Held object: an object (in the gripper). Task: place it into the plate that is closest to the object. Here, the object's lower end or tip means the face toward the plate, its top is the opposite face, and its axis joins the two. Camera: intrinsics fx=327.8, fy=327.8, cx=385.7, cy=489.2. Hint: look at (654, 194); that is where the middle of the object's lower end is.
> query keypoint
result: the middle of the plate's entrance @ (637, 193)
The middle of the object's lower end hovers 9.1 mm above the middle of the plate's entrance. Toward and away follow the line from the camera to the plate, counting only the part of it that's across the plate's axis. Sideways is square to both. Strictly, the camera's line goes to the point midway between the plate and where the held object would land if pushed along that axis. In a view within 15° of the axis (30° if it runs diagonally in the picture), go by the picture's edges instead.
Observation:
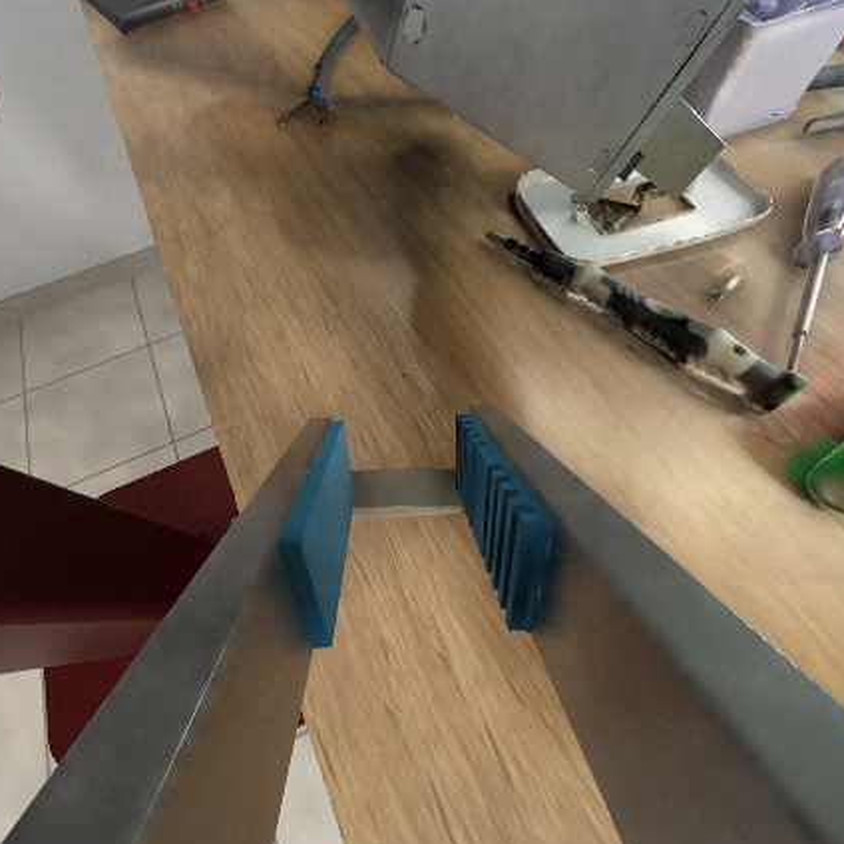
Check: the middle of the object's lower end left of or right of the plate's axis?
Right
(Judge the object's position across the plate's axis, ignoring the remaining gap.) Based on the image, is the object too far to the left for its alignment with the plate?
No
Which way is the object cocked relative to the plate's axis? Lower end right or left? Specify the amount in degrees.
Right, 7°
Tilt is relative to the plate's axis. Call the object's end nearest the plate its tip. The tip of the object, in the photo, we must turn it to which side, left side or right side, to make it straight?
left
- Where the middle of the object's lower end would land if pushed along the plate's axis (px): (643, 213)
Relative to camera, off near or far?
Near
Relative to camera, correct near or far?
Far
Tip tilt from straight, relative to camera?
5° away from the camera.
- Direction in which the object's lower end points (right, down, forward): [0.22, 0.33, 0.92]
